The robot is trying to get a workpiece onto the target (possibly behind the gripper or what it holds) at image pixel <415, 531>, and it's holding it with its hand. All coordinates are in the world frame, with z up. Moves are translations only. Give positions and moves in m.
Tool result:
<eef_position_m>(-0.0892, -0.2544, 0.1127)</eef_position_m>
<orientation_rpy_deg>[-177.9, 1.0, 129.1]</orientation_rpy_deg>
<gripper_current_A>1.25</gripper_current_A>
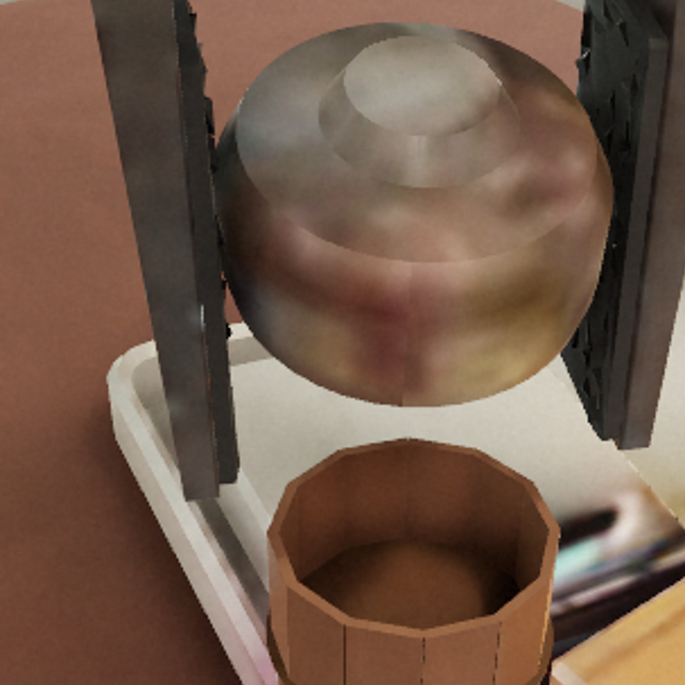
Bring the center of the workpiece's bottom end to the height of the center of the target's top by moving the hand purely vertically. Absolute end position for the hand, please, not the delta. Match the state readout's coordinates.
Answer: (-0.0892, -0.2544, 0.0792)
